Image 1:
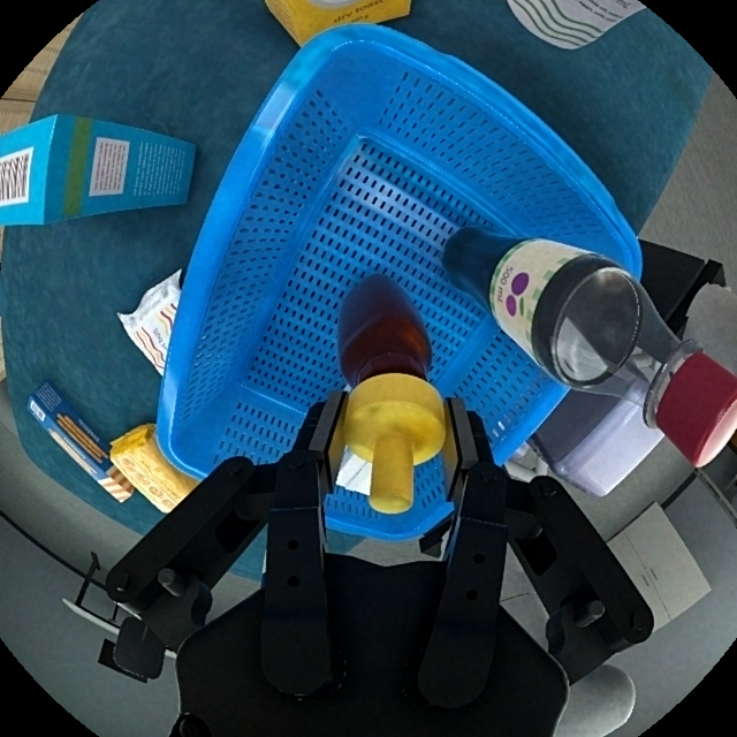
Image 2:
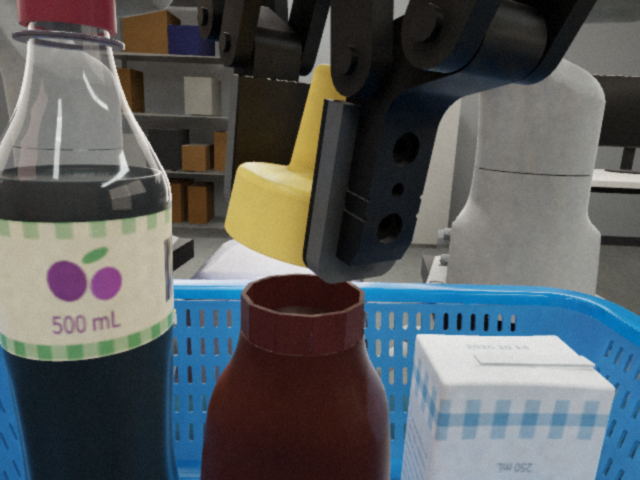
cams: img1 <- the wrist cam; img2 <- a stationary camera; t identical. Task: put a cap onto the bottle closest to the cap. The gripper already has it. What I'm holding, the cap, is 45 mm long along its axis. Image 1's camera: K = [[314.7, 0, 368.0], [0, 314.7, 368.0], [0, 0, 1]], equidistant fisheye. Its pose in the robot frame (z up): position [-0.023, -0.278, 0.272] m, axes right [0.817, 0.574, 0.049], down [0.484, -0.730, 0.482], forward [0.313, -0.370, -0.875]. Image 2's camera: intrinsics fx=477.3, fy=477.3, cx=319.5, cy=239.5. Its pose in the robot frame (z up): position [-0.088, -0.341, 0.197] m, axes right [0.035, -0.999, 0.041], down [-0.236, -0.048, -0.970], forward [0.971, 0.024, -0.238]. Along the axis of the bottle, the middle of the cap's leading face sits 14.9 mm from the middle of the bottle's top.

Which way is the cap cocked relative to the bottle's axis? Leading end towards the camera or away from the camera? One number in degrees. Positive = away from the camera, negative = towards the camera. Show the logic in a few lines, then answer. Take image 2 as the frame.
If it were straight, the cap would be seen about 76° from end-on
It's seen about 75° from end-on
Its rear end leans 76 - 75 = 1° towards the camera, so its leading end points away from the camera
So: 1
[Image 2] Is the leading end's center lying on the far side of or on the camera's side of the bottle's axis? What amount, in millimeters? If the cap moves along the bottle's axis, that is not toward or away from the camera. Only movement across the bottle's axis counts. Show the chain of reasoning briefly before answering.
Image 2: leading end at x=299, y=242, bottle at x=303, y=292
Image 1: leading end at x=395, y=409, bottle at x=393, y=395
Let g be the gap along the axis, d the offset away from image 2's camera, and s the offset to the right in image 2
s ≈ -1.5 mm
In image 2 it looks 13.2 mm out along the axis: 0.94 g + 0.34 d = 13.2
In image 1 it looks -0.6 mm across the axis (right is positive): 0.72 d - 0.69 s = -0.6
Solving: g = 14.9 mm, d = -2.3 mm
So: Camera's side, 2.3 mm
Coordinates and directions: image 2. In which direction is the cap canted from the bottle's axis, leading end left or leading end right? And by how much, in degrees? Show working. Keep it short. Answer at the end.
Leading end at x=299, y=242
30 mm back along its center line: x=329, y=130
If it were straight, that would be at x=303, y=126
The difference has a component of 26.2 px right
At about 3.98 px/mm, that's 26.2 / 3.98 = 6.6 mm
Its rear end leans asin(6.6 / 30) = 13° that way, so its leading end points left
So: Left, 13°
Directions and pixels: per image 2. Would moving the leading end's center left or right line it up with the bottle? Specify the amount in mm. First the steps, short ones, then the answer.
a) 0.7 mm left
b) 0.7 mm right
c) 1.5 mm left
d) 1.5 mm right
Leading end at x=299, y=242, bottle at x=303, y=292
Gap along the axis ≈ 14.9 mm
Pushed straight on, it lands at x=298, y=295
Its miss has a component of 5.5 px left
Scale that way ≈ 3.62 px/mm
Offset = 5.5 / 3.62 = 1.5 mm
So: d
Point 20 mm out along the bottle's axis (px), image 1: x=399, y=421
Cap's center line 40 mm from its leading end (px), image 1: x=391, y=493
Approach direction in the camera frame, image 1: [-0.05, -0.48, 0.87]
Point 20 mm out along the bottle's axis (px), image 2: x=306, y=222
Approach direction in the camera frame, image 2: [-0.04, 0.97, 0.24]
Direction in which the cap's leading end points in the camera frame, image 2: [-0.26, 0.93, 0.25]
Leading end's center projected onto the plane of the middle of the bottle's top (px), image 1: x=391, y=390
